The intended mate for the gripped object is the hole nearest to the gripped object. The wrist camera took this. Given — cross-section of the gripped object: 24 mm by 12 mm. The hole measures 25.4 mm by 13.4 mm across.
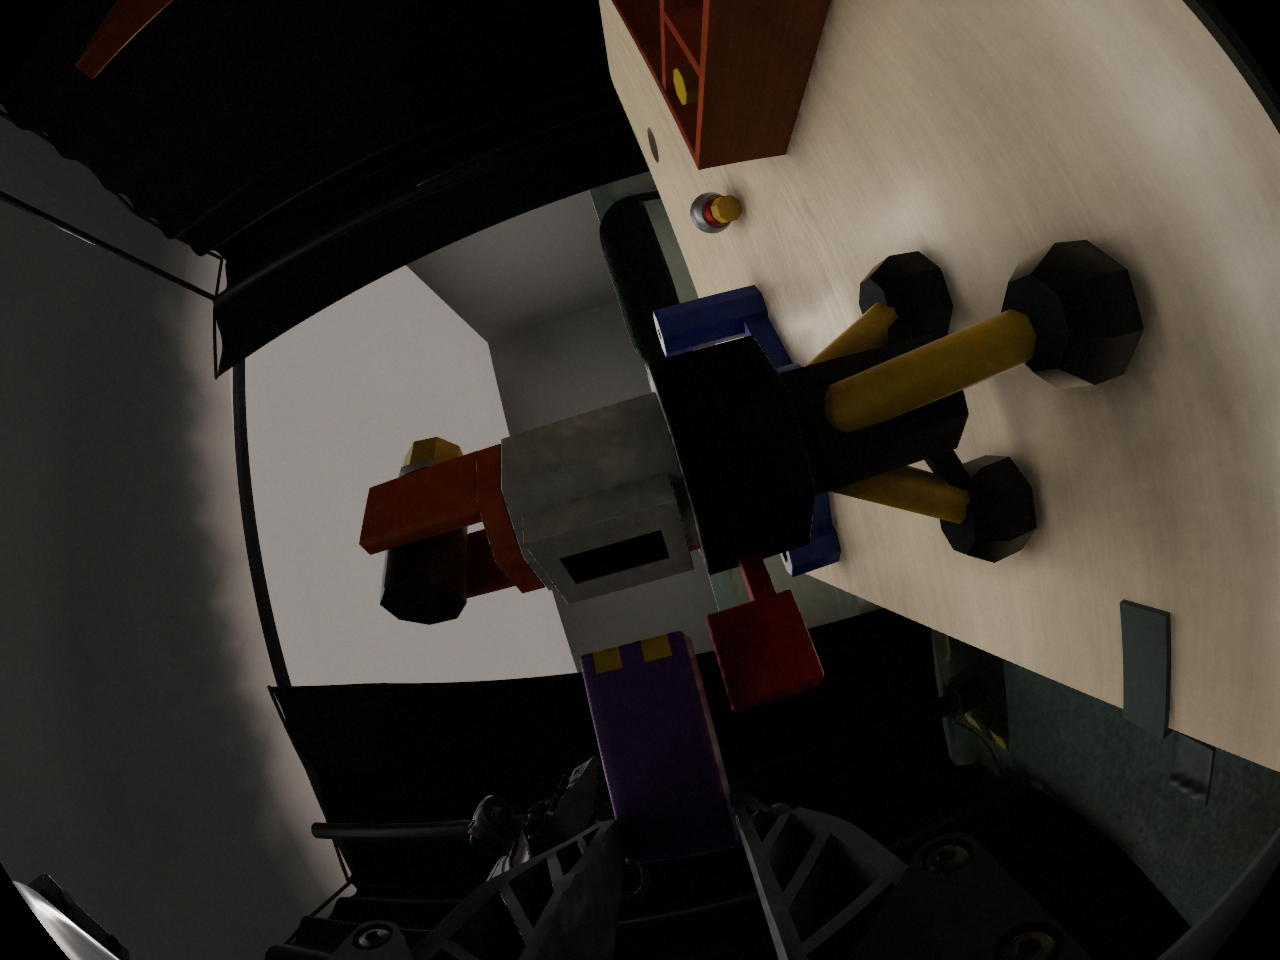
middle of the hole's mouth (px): [616, 558]
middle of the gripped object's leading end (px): [635, 644]
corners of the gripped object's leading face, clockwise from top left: [577, 655], [682, 628], [690, 633], [594, 658]
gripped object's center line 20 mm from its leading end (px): [655, 730]
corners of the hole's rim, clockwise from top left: [558, 558], [660, 529], [670, 558], [575, 584]
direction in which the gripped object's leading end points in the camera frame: [-0.22, -0.88, 0.43]
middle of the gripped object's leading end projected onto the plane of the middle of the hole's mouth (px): [618, 562]
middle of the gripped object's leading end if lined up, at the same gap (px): [633, 641]
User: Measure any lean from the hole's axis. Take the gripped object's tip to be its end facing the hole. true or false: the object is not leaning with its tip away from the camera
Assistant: true
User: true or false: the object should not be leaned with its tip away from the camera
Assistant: false
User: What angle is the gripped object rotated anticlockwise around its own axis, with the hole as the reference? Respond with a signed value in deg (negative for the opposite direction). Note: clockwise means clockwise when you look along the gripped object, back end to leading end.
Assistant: 5
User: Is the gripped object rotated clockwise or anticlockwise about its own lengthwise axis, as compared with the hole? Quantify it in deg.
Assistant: anticlockwise, 5°
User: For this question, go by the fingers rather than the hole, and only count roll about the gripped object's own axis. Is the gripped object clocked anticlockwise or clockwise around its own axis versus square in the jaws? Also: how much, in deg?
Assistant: anticlockwise, 5°
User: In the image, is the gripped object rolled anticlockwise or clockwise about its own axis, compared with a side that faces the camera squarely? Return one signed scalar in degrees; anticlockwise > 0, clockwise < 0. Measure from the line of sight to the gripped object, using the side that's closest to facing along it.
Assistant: 13
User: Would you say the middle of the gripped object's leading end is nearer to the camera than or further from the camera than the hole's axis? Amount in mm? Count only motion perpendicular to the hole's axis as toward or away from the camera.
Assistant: further, 1.9 mm
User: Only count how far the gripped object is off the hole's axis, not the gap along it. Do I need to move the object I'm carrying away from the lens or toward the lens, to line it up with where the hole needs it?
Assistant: I need to move it toward the lens.
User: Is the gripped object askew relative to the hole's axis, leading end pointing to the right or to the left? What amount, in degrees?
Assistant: left, 1°
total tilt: 15°
